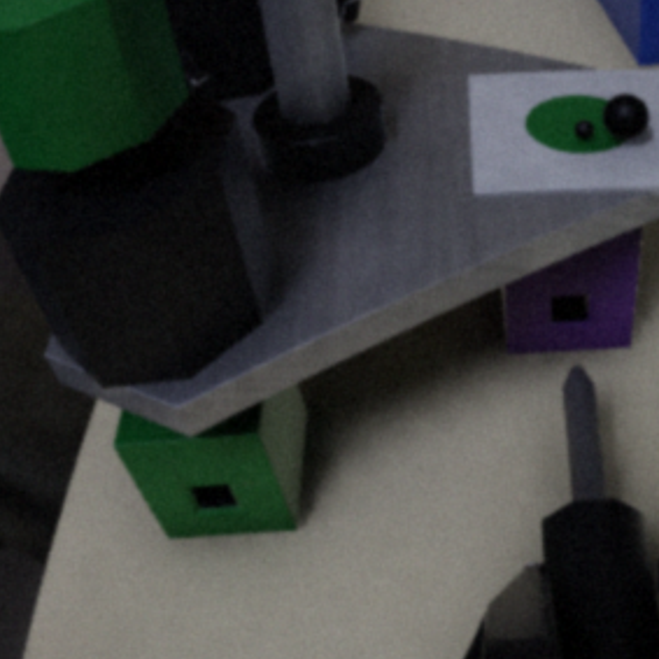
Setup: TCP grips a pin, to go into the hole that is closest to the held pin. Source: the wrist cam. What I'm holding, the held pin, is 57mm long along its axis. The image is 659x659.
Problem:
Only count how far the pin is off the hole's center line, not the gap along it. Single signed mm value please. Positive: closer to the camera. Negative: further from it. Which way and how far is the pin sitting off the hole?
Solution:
2.5
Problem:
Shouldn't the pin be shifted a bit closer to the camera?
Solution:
No
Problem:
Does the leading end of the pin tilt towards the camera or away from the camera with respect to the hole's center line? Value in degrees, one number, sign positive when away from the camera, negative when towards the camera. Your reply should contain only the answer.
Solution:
1
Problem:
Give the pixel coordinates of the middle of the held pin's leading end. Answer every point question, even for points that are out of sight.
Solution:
[576, 368]
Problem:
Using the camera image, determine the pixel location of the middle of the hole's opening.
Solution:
[570, 311]
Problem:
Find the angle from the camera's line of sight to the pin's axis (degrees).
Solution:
48
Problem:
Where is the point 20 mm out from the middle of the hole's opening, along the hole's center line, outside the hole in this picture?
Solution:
[582, 401]
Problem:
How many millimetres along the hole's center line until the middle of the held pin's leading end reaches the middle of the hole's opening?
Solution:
15.3 mm
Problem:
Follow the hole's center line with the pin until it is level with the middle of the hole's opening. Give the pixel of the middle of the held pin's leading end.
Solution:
[567, 300]
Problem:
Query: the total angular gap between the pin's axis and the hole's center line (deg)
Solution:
1
